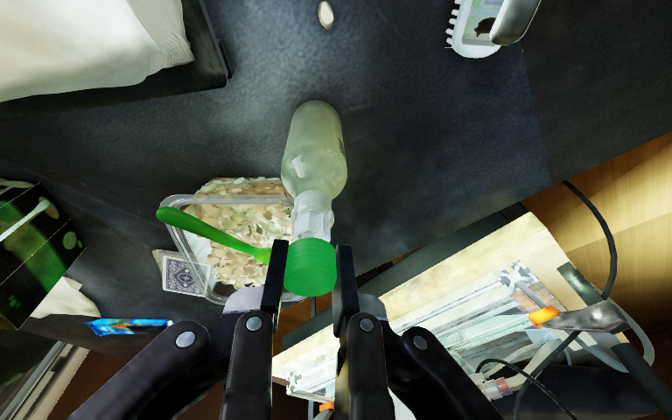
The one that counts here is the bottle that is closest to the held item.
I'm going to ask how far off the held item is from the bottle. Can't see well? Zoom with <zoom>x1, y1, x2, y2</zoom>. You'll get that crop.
<zoom>260, 200, 360, 300</zoom>
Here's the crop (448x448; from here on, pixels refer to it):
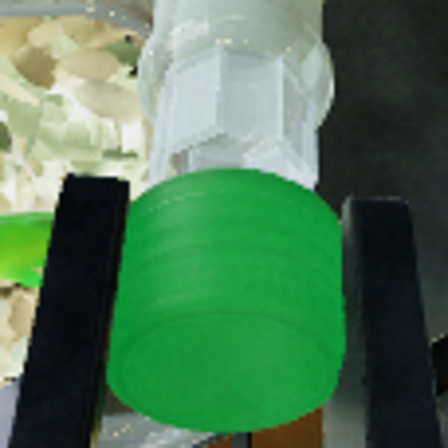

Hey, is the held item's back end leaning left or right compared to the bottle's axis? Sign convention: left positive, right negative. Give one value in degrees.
-1

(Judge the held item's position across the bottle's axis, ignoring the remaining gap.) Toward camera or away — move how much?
1.6 mm away from the camera.

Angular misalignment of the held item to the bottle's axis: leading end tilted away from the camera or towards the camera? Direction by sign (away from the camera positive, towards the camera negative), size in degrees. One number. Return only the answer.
-2

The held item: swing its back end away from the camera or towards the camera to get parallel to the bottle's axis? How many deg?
Towards, 2°
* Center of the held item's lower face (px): (229, 233)
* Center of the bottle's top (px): (231, 186)
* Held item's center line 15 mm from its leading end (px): (226, 349)
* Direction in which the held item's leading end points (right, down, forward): [-0.05, -0.67, 0.74]
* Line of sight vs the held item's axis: 51°

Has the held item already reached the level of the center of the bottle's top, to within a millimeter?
No
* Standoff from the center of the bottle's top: 8.7 mm
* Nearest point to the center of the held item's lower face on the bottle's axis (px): (229, 243)
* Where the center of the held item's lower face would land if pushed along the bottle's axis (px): (231, 176)
